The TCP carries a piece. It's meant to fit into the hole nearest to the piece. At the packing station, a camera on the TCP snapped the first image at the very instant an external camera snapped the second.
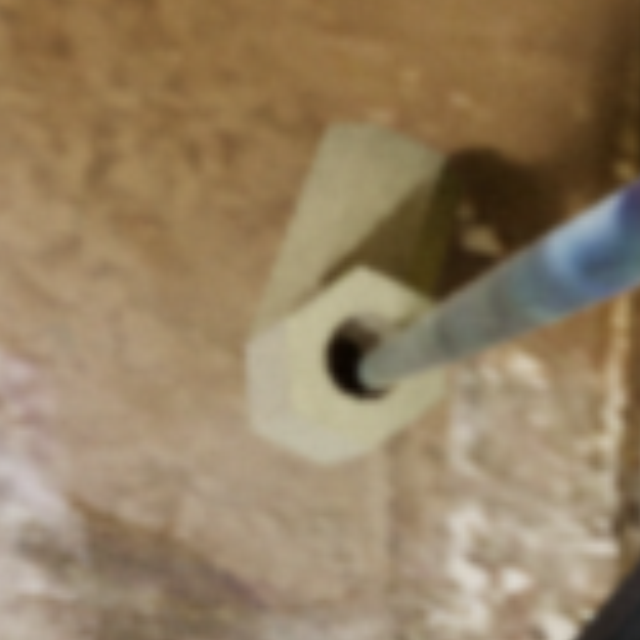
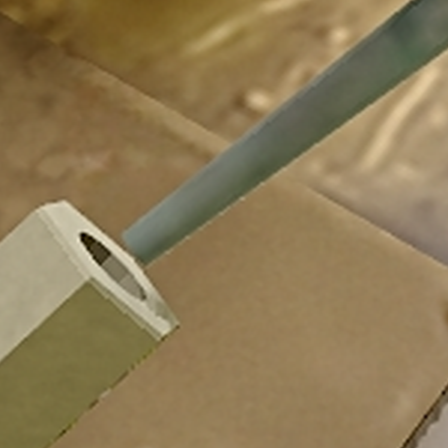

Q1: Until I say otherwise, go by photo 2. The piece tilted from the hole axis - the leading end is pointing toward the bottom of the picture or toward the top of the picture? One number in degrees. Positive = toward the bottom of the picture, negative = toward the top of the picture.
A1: -5

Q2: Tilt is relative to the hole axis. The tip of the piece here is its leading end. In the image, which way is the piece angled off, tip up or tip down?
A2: Tip up
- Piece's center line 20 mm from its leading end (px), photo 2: (322, 105)

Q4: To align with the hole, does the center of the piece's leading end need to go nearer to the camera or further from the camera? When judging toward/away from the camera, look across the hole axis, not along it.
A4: Further

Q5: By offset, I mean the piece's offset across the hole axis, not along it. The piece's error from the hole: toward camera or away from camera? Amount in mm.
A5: Toward camera, 2 mm.
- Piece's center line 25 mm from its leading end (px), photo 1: (447, 334)
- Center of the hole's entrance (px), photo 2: (113, 266)
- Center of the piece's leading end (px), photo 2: (134, 250)
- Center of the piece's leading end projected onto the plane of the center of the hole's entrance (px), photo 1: (372, 372)
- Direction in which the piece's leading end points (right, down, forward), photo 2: [-0.79, 0.61, -0.03]
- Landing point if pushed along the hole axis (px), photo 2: (112, 271)
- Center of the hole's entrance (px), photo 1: (367, 356)
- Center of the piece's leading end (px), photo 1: (376, 370)
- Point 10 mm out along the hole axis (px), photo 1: (384, 347)
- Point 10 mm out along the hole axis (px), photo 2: (199, 186)

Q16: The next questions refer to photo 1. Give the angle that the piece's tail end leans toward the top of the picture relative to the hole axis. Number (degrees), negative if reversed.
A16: +3
